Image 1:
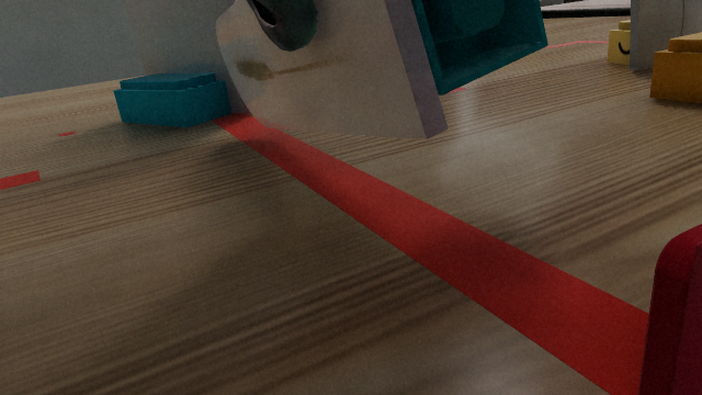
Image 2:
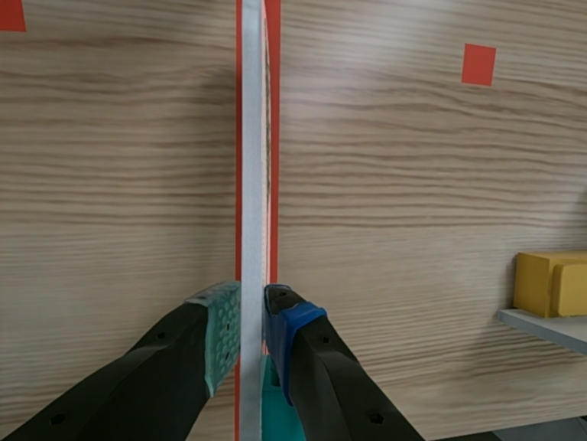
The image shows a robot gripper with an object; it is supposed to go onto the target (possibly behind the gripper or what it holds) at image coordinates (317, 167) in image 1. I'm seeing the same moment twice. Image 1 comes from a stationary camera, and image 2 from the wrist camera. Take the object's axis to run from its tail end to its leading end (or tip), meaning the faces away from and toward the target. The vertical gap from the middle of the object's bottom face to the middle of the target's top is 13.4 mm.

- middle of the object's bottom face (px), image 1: [314, 130]
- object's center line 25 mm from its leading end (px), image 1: [287, 59]
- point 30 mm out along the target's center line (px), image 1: [305, 81]
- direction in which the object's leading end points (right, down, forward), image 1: [0.33, 0.89, 0.32]
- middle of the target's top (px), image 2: [257, 213]
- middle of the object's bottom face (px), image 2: [263, 214]
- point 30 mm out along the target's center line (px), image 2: [265, 218]
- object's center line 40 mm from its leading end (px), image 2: [255, 205]
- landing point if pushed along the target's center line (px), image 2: [259, 212]
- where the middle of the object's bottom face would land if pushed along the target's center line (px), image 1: [319, 166]

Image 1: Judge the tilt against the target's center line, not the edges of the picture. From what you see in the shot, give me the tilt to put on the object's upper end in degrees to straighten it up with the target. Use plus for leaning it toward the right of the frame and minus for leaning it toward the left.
13°

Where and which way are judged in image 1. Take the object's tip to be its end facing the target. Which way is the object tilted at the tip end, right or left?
Right

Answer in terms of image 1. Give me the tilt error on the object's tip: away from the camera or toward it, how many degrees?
Toward the camera, 3°

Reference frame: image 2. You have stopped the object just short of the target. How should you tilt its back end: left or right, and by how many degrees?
Right, 10°

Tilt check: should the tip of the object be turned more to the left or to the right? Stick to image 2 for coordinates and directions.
left
